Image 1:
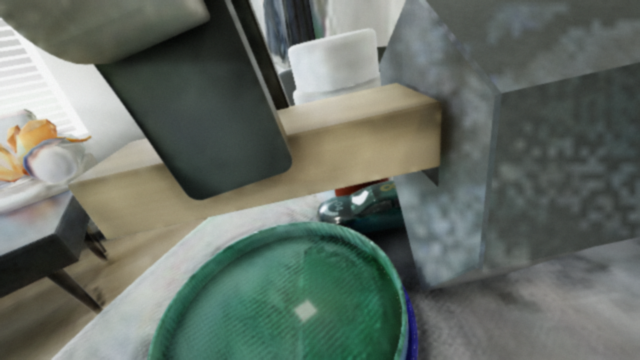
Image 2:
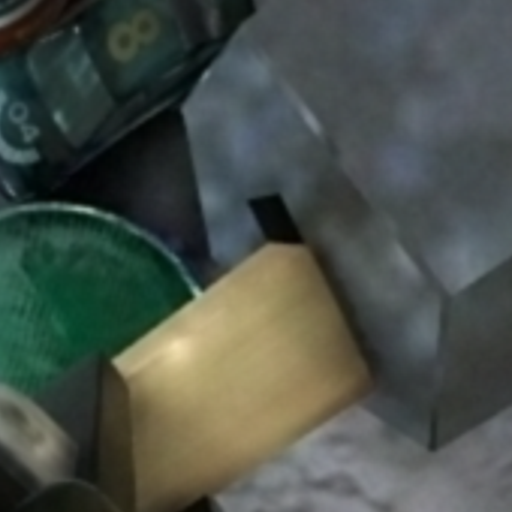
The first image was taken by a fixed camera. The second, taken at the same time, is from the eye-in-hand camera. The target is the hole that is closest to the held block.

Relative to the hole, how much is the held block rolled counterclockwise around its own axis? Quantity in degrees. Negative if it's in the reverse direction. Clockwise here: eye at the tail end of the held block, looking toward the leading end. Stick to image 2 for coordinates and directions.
-1

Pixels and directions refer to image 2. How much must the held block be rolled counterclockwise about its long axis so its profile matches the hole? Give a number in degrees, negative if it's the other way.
1

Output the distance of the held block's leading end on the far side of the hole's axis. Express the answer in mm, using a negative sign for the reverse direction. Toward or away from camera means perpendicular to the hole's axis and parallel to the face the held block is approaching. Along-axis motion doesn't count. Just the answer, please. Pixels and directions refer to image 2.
-6

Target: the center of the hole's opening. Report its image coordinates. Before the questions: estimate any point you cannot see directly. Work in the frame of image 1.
(415, 140)

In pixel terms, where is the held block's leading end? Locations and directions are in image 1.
(416, 119)

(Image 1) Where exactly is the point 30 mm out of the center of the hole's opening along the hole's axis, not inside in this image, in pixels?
(312, 163)

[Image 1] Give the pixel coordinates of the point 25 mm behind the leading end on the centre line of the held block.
(319, 141)

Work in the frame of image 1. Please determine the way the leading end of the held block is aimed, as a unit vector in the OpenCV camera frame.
[0.98, -0.22, 0.00]

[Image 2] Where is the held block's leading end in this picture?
(324, 313)

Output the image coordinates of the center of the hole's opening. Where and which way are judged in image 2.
(298, 272)

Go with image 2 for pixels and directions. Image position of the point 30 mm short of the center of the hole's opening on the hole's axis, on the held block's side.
(151, 376)

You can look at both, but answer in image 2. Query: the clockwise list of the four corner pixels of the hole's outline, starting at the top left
(245, 200), (280, 193), (354, 347), (312, 329)

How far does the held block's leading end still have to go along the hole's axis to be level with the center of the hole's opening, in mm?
2 mm

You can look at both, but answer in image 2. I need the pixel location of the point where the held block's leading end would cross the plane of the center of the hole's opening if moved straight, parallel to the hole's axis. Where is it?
(334, 306)

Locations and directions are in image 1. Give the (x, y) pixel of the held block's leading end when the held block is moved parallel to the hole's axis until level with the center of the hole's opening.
(423, 118)
